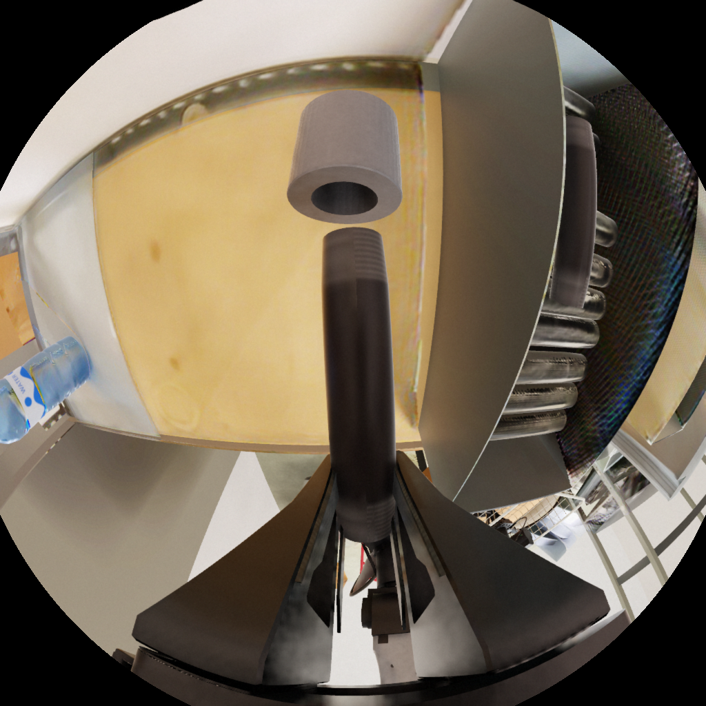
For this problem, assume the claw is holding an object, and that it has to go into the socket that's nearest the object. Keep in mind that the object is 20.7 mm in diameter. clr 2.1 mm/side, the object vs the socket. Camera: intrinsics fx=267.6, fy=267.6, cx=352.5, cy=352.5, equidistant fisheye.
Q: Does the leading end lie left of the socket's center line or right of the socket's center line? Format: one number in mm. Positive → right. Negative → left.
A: 3.3
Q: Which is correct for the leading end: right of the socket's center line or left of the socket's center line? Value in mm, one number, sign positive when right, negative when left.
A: 3.3
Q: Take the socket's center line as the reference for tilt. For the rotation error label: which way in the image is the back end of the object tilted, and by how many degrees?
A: Right, 4°
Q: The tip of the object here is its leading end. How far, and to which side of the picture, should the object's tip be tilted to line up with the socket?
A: 4° to the right
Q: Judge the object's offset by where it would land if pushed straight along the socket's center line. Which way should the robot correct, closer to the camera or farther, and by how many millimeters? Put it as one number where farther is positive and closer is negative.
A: +8.4 mm
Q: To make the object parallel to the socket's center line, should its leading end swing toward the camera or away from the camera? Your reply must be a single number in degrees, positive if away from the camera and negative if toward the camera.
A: -2
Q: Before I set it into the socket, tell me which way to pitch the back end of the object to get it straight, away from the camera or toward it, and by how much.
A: Away from the camera by 2°
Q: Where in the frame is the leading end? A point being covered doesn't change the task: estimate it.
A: (352, 240)
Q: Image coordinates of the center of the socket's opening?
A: (344, 200)
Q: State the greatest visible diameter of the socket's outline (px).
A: 67 px
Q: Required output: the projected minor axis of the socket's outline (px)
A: 33 px
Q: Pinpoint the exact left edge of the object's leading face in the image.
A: (322, 241)
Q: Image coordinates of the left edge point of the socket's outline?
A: (311, 199)
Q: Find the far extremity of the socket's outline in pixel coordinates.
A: (344, 215)
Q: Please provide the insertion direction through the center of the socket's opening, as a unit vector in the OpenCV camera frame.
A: [0.03, -1.00, -0.02]
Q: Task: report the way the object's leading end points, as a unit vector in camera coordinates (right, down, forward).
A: [-0.05, -1.00, 0.01]
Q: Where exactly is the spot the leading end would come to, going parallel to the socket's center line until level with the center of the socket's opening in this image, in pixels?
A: (354, 188)
